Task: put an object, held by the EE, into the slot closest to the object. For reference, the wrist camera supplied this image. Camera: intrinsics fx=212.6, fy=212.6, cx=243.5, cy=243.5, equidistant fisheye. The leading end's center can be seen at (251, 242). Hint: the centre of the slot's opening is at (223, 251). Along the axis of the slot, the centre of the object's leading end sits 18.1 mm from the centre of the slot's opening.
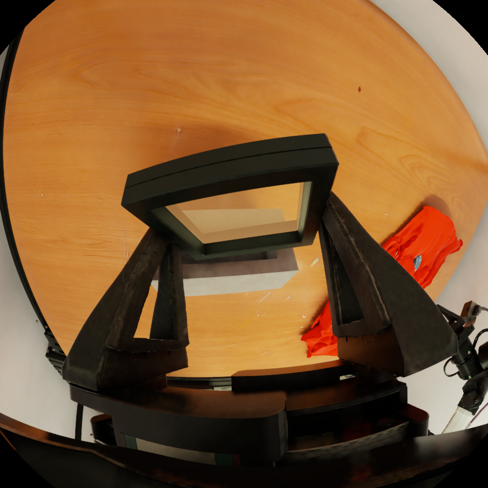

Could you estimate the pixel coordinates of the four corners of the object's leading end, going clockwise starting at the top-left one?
(195, 239), (308, 223), (312, 245), (195, 260)
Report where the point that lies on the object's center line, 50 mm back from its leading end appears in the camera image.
(231, 197)
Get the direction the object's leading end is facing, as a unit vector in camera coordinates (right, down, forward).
[0.18, 0.33, 0.93]
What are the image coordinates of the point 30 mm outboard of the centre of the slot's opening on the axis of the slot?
(228, 226)
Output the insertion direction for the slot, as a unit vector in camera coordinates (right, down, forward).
[-0.16, 0.48, 0.86]
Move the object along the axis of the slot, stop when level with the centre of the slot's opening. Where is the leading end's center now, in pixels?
(246, 255)
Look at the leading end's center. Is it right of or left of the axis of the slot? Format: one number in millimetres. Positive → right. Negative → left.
14.9
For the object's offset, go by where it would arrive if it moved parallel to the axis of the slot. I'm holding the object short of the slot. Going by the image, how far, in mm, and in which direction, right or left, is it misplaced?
14.9 mm, right
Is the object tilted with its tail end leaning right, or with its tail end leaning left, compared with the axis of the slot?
left
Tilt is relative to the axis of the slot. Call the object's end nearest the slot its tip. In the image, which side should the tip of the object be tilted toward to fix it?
Left
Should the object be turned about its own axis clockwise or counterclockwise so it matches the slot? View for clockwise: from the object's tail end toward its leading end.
counterclockwise
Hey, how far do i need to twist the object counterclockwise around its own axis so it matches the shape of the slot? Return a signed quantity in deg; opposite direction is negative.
4
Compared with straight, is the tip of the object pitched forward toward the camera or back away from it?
The tip is pitched back away from the camera.
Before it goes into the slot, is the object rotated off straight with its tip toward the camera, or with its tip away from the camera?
It's rotated with its tip away from the camera.
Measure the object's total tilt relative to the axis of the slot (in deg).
22 deg
